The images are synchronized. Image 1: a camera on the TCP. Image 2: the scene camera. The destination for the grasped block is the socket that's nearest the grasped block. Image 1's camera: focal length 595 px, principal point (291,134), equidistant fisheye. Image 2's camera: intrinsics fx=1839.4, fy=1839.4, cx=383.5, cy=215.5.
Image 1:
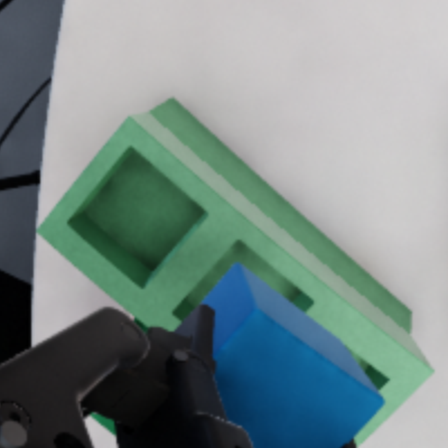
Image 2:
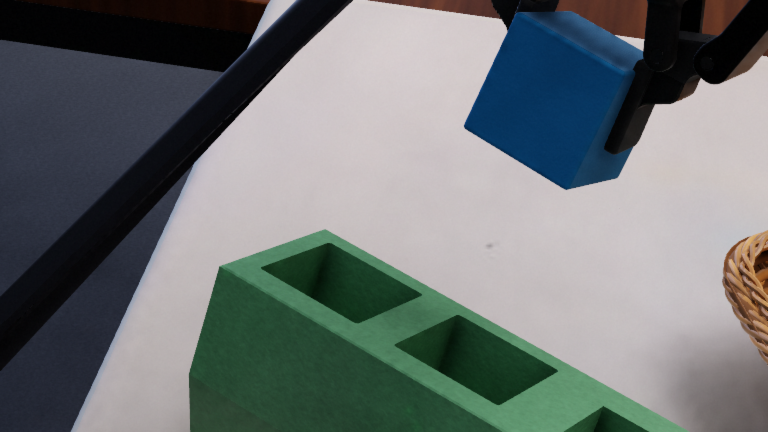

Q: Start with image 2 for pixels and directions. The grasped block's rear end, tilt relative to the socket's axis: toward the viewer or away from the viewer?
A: away
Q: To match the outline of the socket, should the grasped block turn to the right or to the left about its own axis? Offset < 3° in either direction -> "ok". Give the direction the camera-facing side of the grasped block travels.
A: ok
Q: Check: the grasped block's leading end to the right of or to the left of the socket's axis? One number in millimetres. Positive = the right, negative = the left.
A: -3
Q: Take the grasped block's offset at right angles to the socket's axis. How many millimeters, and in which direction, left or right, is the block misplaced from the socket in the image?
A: 3 mm, left
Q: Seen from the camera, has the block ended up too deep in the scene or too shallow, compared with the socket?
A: Too deep
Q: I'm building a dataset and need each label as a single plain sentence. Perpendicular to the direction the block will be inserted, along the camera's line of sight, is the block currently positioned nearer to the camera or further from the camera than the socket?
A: It is positioned further from the camera.
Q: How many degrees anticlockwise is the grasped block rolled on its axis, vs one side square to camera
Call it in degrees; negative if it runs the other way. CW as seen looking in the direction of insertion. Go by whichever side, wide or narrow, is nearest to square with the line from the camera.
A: -20
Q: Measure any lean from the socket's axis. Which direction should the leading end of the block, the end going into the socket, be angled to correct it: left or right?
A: right
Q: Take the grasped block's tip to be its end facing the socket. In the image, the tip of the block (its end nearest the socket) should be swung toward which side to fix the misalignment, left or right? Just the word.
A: right
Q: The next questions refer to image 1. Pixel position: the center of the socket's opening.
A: (242,308)
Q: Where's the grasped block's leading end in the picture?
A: (244,355)
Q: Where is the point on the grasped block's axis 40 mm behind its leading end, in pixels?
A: (260,409)
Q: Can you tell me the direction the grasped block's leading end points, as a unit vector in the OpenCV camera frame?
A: [-0.19, -0.05, 0.98]
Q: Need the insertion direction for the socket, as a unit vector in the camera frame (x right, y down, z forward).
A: [-0.06, -0.07, 1.00]
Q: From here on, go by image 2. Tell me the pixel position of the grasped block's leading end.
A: (540,154)
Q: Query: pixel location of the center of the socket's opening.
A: (477,358)
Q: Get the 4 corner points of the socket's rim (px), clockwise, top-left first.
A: (392,345), (458,314), (559,370), (498,406)
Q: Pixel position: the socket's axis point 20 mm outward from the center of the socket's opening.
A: (492,314)
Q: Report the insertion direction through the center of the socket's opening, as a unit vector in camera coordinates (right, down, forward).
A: [-0.28, 0.88, 0.38]
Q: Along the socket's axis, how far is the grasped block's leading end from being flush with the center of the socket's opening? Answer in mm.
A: 84 mm
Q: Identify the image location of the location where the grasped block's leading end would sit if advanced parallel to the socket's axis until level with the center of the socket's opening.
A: (475,341)
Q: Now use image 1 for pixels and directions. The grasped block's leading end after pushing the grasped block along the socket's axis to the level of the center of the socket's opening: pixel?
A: (246,280)
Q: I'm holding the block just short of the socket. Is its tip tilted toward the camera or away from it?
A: Away from the camera.
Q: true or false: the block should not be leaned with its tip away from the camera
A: true
